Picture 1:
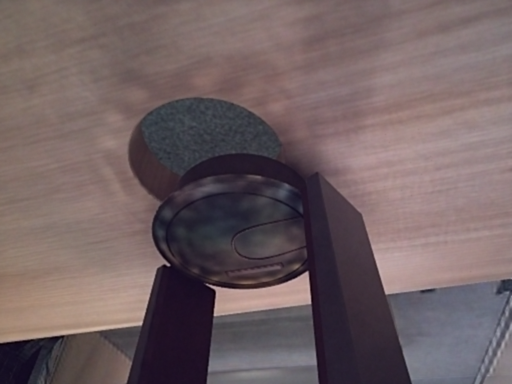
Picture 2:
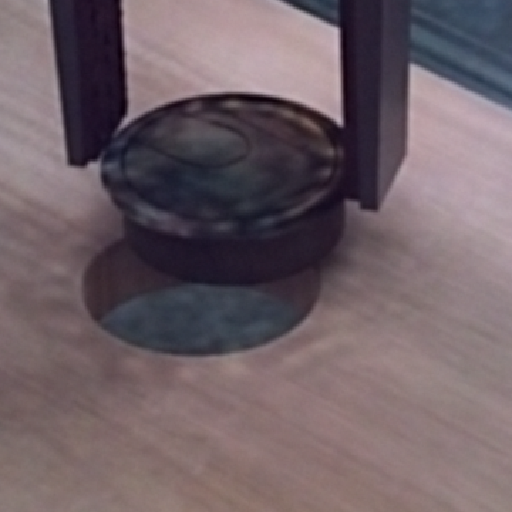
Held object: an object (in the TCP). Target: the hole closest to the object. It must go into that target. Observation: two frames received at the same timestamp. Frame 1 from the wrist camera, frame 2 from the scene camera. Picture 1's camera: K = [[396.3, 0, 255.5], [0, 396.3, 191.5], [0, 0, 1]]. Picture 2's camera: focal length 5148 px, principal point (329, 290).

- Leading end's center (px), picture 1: (243, 206)
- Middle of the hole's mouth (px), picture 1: (207, 166)
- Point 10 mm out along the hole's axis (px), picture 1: (203, 190)
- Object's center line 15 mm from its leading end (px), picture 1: (241, 245)
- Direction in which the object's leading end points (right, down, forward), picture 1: [0.01, -0.70, 0.71]
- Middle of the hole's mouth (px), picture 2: (200, 285)
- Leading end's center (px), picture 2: (234, 223)
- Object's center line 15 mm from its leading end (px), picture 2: (231, 157)
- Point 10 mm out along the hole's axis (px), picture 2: (199, 241)
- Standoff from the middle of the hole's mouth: 3.3 mm
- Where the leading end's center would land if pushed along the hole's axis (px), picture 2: (234, 237)
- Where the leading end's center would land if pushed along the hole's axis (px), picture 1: (243, 199)
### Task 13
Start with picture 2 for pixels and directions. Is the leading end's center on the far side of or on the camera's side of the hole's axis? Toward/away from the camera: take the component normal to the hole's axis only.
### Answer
Far side
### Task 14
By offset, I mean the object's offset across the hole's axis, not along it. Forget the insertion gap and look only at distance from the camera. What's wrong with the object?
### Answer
Too far from the camera.
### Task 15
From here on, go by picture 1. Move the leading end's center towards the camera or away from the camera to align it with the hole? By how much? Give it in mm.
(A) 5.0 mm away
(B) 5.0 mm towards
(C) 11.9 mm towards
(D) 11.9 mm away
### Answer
C
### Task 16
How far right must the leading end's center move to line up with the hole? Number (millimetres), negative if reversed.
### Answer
-11.7
